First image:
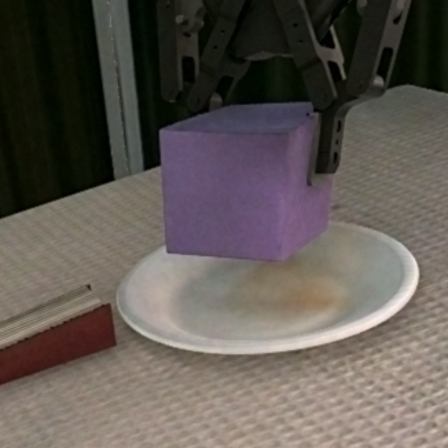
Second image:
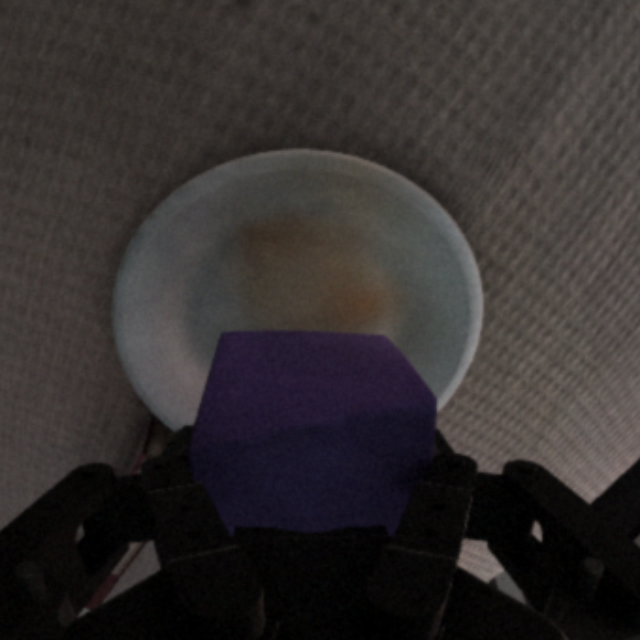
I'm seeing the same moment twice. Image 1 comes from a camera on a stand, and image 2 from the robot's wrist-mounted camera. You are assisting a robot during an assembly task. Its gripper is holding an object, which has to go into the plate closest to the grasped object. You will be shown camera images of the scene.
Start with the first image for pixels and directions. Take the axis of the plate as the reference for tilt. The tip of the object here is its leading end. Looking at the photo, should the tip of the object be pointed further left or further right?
It should be pointed further right.
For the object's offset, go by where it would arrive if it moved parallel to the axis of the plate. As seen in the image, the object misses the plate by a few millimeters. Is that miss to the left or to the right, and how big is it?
To the left, 3 mm
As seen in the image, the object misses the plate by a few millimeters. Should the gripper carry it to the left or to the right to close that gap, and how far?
To the right, 3 mm
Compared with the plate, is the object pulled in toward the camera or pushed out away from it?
Pulled in
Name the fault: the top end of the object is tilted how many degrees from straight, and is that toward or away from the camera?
5.9 degrees away from the camera
